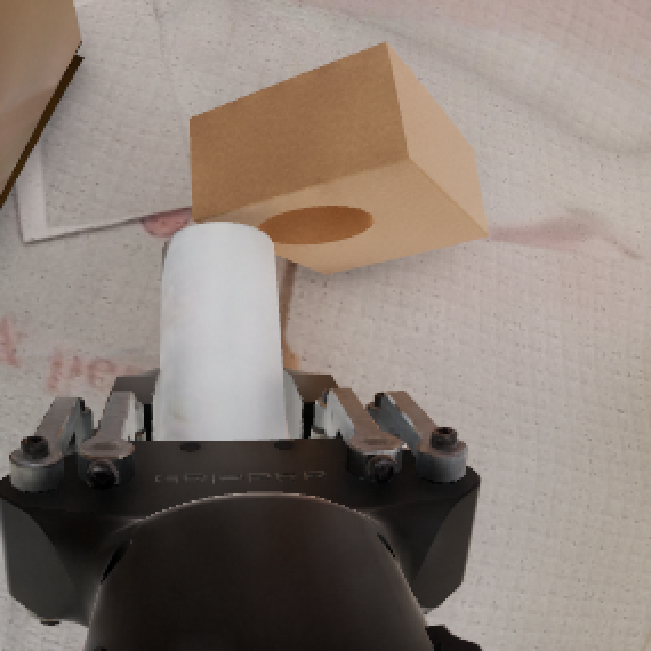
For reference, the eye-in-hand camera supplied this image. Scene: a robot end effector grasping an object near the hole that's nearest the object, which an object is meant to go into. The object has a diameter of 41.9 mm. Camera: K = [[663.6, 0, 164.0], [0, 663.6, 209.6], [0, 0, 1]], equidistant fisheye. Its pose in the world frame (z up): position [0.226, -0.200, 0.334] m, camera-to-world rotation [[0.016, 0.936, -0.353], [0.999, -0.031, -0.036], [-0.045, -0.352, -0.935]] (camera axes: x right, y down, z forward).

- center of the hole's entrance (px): (316, 226)
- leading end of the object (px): (218, 251)
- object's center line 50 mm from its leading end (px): (221, 378)
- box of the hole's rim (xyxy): [257, 205, 374, 244]
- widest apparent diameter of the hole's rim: 117 px
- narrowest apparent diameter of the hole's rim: 38 px
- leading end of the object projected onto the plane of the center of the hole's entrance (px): (217, 232)
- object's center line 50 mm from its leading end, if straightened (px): (223, 385)
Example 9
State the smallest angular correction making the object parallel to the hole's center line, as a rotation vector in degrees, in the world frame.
[0, 12, 1]
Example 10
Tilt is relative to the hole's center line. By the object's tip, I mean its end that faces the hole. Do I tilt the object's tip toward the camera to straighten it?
Yes.
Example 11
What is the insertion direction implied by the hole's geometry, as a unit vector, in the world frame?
[-1.00, 0.00, 0.00]
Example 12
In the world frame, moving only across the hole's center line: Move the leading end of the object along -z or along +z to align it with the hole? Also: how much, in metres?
Unclear from this view: somewhere between 0.0030 m -z and 0.0070 m +z. I'd look again from closer, or from another side.
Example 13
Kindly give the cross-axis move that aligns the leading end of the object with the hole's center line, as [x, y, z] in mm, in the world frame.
[0.0, 37.5, 2.2]
